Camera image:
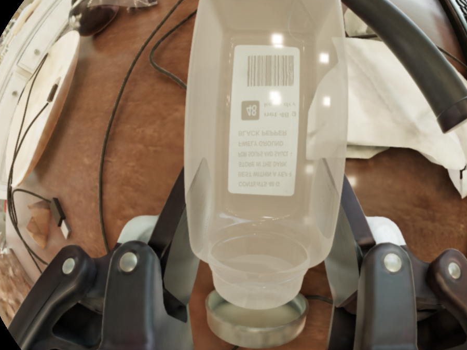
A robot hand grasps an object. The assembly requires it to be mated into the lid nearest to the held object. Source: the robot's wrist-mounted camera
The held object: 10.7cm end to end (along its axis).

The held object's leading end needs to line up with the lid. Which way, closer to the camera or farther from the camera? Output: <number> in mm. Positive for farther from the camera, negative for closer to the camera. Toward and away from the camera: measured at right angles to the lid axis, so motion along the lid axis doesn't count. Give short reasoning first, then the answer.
Leading end at (257,278), lid at (257,301)
Gap along the axis ≈ 12.8 mm
Pushed straight in, it lands at (256,304)
Its miss has a component of 3.2 px closer to the camera
Scale that way ≈ 1.03 px/mm
Offset = 3.2 / 1.03 = 3.1 mm
Answer: 3.1
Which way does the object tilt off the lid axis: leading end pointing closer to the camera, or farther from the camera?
Farther
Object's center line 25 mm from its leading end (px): (260,224)
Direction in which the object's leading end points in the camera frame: [-0.04, 0.98, 0.18]
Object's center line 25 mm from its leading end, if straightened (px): (260,219)
